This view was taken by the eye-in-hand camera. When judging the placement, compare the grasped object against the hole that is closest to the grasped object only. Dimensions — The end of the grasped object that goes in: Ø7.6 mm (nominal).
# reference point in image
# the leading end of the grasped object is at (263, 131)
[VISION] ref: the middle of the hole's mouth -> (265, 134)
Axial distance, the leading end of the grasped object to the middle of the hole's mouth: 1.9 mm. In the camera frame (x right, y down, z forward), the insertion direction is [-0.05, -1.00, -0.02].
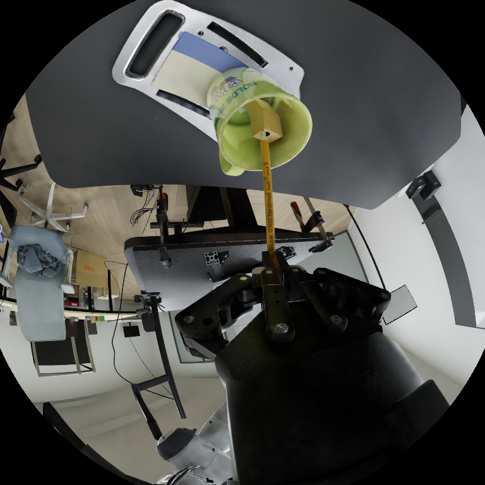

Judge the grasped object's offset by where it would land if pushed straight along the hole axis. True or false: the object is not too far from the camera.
True

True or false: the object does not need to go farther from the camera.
False

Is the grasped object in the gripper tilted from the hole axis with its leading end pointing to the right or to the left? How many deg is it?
right, 0.5°

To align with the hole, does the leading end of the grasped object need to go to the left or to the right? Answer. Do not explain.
right

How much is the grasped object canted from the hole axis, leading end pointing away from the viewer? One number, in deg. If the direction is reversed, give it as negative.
-5.7

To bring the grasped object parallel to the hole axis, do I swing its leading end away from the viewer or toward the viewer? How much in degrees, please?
away, 5.7°

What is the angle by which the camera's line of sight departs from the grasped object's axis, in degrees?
62.4°

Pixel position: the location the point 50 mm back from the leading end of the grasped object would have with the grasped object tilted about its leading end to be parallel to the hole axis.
(267, 177)

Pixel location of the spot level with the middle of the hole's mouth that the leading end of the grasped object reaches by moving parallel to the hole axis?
(263, 130)
